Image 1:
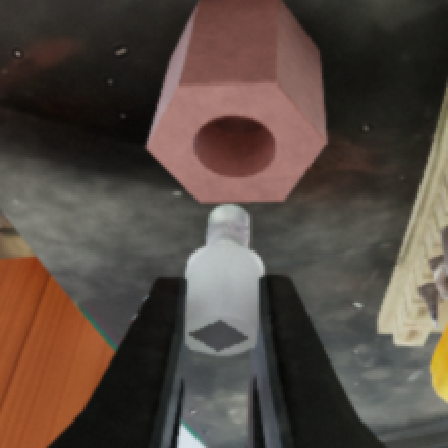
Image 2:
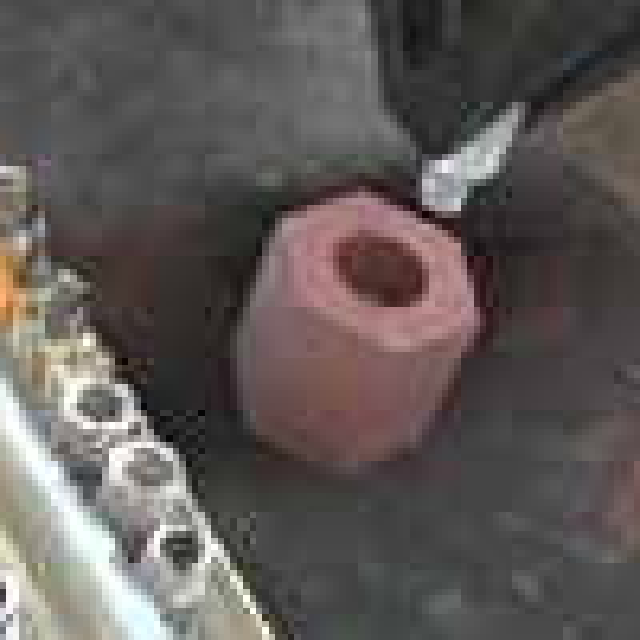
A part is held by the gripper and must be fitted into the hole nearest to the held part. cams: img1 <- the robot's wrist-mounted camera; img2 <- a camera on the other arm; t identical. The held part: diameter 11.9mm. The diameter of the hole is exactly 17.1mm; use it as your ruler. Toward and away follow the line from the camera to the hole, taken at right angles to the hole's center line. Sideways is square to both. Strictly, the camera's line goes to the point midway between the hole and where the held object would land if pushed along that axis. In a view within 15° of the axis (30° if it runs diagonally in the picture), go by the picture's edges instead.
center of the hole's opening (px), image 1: (234, 147)
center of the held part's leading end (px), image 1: (229, 217)
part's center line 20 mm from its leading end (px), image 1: (221, 310)
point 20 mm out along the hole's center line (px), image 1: (226, 217)
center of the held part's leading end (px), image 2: (440, 198)
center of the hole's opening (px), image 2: (380, 269)
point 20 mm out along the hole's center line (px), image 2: (414, 192)
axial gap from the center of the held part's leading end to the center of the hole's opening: 25.4 mm
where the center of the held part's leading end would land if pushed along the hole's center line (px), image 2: (395, 295)
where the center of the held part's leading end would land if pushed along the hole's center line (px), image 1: (239, 126)
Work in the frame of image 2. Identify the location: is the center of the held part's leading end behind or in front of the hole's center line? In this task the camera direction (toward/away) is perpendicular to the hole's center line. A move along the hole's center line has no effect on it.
in front
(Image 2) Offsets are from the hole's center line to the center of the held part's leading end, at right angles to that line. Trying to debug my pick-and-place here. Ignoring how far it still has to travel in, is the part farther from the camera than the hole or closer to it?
Closer
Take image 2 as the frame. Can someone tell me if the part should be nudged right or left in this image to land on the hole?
It should be nudged left.
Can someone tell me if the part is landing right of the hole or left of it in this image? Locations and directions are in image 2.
It's landing right of it.
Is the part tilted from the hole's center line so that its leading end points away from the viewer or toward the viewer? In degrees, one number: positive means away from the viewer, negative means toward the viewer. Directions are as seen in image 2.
1
